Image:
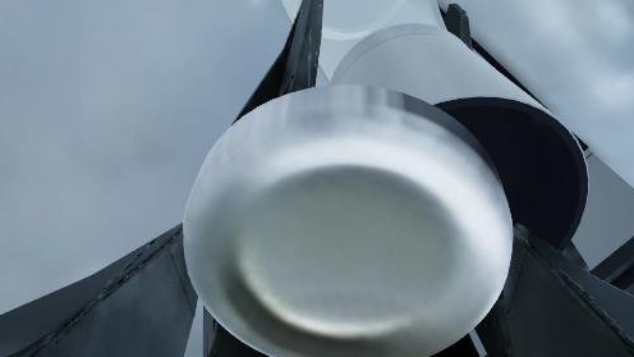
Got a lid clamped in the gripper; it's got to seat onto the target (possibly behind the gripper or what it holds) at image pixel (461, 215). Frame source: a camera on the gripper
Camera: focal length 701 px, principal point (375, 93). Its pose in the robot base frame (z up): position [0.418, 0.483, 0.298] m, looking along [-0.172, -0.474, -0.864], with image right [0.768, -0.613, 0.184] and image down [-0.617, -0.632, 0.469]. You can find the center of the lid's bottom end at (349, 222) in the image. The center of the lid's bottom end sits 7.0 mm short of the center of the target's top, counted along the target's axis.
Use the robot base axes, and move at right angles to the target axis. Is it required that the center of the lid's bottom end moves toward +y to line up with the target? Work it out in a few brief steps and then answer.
Move to the right ≈ 23.5 mm, along [0.93, -0.37, 0.00]
Move further from the camera ≈ 14.9 mm, along [-0.37, -0.93, 0.00]
y: 23.5 × -0.37 + 14.9 × -0.93 = -22.6 mm
Final answer: No
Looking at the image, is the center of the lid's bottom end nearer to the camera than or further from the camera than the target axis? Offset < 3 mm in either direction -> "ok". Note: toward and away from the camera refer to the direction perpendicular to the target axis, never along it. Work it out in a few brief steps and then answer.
Leading end at (349, 222), target at (461, 215)
Gap along the axis ≈ 7.0 mm
Pushed straight on, it lands at (344, 201)
Its miss has a component of 52.4 px nearer to the camera
Scale that way ≈ 3.51 px/mm
Offset = 52.4 / 3.51 = 14.9 mm
Final answer: Nearer
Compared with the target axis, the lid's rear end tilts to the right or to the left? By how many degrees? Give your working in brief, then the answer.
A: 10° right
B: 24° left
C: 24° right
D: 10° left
Leading end at (349, 222)
10 mm back along its center line: (348, 254)
If it were straight, that would be at (357, 254)
The difference has a component of 8.9 px to the left
At about 5.13 px/mm, that's 8.9 / 5.13 = 1.7 mm
Its rear end leans asin(1.7 / 10) = 10° that way, so its leading end points to the right
Final answer: D
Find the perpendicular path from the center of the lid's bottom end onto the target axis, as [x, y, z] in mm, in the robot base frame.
[16.2, -22.6, 0.0]
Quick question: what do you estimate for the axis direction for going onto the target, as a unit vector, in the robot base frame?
[0.00, 0.00, -1.00]
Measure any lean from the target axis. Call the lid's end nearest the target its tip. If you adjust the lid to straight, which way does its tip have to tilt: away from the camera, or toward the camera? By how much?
Toward the camera, 3 degrees
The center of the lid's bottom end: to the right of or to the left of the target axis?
Left
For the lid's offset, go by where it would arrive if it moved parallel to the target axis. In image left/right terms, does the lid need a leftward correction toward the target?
No
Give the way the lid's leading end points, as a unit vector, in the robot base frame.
[0.14, -0.11, -0.98]
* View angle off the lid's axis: 39°
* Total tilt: 10°
